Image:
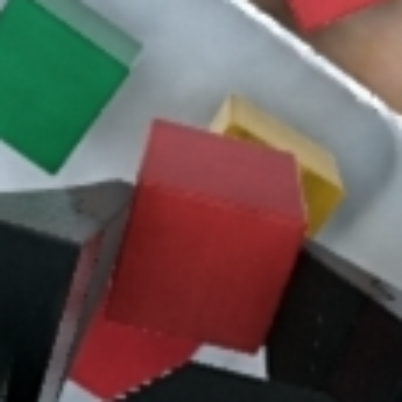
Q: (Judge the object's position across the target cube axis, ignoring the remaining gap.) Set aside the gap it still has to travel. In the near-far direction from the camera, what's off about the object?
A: It's too near the camera.

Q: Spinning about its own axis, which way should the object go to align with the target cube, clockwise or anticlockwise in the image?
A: It should go clockwise.

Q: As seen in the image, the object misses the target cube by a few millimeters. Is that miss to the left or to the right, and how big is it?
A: To the left, 9.9 mm

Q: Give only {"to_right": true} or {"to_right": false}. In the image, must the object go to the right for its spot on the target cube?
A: {"to_right": true}

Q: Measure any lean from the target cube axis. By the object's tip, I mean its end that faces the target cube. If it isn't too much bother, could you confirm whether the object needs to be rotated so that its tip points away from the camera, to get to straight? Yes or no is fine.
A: Yes

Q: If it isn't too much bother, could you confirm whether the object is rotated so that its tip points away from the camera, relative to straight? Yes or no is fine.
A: No
